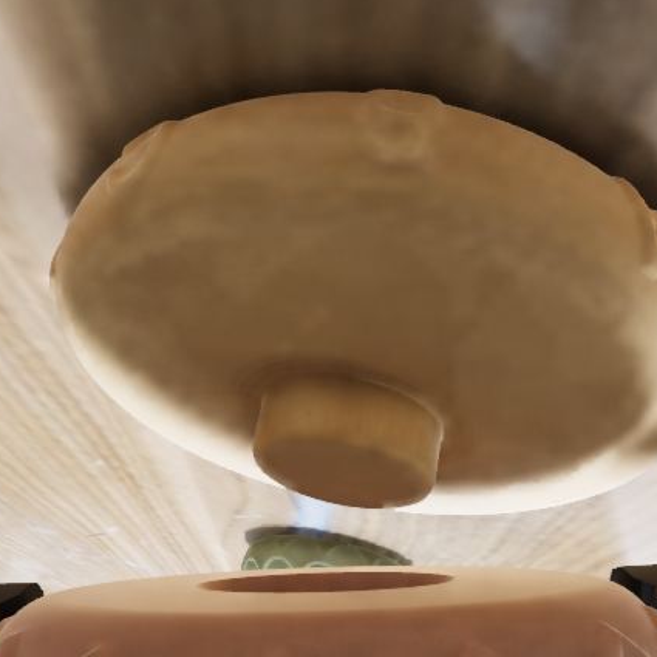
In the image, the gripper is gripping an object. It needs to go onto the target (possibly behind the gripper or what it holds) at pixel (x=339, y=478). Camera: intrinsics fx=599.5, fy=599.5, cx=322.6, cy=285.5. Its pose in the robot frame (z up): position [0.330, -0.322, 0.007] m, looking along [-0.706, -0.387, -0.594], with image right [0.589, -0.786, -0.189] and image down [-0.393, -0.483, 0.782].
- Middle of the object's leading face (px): (325, 580)
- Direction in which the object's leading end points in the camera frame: [-0.03, -0.92, 0.38]
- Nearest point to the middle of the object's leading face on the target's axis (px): (322, 579)
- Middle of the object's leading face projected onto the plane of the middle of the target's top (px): (343, 480)
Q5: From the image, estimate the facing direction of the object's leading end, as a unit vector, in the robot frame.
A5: [0.08, 0.32, -0.94]
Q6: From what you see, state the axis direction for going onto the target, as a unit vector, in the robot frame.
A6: [0.00, 0.00, -1.00]
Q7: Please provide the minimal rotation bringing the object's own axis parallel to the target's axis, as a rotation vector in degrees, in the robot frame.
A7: [-19, 5, 0]
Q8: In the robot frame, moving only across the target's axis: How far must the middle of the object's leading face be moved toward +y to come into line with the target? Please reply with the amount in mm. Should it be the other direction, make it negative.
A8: 1
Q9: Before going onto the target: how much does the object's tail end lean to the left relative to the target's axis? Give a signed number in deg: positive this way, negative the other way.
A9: -12.6
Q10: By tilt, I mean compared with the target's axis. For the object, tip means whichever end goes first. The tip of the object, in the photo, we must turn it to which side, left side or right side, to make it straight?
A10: right
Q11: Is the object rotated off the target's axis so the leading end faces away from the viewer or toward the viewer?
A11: Toward
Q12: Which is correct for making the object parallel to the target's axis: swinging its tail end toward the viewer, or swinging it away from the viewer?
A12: Toward
